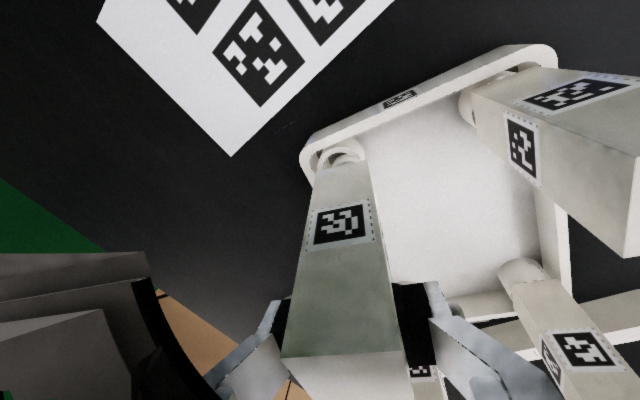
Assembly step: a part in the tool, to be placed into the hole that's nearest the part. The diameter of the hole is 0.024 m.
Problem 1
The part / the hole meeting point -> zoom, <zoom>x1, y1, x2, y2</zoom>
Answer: <zoom>280, 130, 400, 250</zoom>
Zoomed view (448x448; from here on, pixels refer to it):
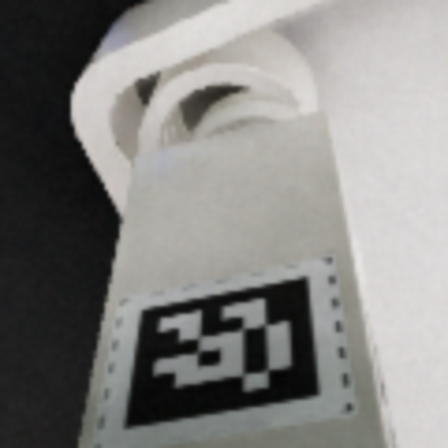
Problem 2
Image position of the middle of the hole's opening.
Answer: (225, 147)
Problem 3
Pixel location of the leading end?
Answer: (250, 140)
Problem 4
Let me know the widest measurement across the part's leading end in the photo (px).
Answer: 112
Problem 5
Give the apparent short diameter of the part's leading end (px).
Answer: 99
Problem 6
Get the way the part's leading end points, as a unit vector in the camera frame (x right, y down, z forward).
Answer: [0.08, -0.56, 0.82]
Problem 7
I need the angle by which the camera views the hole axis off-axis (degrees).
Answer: 24
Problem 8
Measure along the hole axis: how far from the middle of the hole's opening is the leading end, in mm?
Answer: 1 mm
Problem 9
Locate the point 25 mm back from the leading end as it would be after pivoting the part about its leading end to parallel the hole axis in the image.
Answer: (240, 203)
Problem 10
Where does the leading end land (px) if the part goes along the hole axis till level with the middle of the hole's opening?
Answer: (251, 137)
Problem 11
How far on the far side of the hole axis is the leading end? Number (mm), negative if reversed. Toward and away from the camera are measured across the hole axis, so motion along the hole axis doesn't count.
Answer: -3
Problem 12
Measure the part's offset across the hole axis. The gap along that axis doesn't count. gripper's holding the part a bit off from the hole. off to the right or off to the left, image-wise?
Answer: to the right
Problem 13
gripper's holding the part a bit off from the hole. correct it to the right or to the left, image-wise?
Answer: to the left
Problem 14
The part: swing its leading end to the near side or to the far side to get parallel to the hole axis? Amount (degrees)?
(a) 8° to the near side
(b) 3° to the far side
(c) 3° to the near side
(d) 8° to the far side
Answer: b
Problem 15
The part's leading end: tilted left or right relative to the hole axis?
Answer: left
